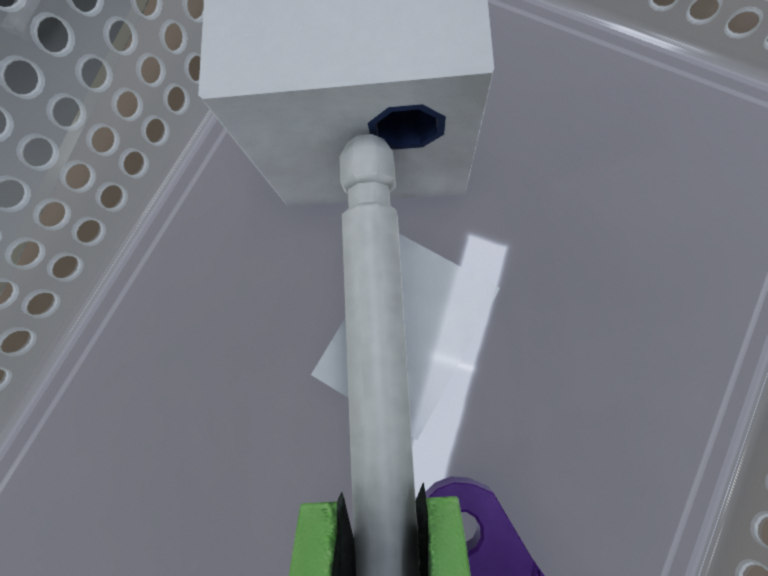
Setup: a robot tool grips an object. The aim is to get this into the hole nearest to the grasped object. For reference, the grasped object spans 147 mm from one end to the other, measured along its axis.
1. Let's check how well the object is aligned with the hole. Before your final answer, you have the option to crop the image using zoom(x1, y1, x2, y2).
zoom(250, 20, 540, 310)
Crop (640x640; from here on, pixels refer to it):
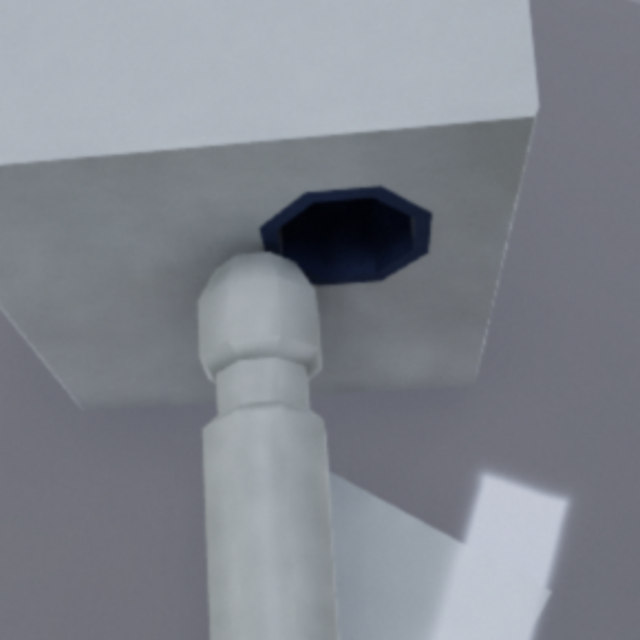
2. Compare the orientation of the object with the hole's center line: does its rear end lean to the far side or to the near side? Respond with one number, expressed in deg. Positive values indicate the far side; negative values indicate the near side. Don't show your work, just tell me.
1
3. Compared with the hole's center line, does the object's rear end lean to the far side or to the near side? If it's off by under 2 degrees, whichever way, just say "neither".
neither
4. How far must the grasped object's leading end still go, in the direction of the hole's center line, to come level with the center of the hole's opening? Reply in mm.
2 mm
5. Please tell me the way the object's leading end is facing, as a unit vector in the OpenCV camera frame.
[-0.05, -0.98, 0.19]
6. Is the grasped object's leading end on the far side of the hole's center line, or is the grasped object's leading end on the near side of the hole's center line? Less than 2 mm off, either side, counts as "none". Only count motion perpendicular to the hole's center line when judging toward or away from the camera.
Far side
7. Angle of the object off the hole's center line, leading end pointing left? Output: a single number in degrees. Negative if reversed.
1
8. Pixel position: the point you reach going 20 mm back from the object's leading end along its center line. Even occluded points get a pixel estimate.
[266, 454]
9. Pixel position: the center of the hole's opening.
[346, 240]
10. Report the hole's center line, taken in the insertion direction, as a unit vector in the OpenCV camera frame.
[-0.03, -0.98, 0.20]
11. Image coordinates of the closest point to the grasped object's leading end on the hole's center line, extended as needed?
[347, 255]
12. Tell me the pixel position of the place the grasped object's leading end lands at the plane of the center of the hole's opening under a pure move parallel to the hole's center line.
[257, 257]
